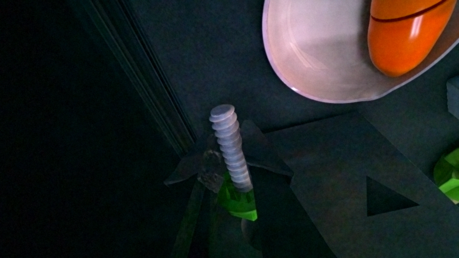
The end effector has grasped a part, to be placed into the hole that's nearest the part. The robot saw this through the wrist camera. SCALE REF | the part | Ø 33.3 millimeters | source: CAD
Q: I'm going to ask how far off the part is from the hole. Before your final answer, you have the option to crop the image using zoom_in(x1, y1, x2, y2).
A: zoom_in(180, 48, 390, 258)
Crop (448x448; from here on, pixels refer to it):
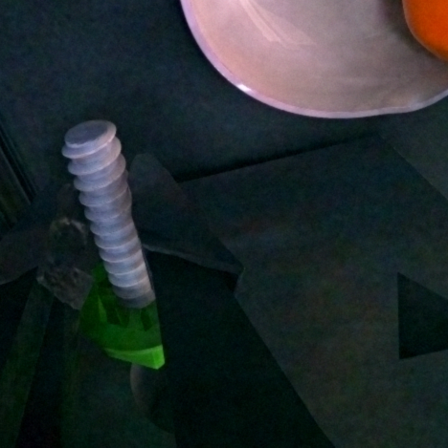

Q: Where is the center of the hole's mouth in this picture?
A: (188, 372)

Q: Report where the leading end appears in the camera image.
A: (149, 324)

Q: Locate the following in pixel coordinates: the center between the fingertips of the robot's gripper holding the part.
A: (109, 178)

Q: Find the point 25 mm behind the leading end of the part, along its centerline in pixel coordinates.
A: (127, 257)

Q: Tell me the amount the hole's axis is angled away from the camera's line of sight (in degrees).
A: 26.3

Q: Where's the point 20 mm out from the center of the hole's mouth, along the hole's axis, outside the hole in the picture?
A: (179, 337)

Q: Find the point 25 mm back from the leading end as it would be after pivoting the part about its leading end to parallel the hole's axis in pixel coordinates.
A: (130, 265)

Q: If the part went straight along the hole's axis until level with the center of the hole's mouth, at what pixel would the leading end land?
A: (163, 372)

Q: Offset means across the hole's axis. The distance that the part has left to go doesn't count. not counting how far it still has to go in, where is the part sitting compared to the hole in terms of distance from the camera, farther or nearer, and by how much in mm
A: farther, 2 mm

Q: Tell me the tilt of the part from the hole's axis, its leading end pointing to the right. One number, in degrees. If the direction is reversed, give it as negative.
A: 0.9

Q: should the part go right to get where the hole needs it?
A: yes

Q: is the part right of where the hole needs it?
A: no

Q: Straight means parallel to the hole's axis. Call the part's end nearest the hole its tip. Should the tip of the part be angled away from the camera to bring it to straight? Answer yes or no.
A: yes
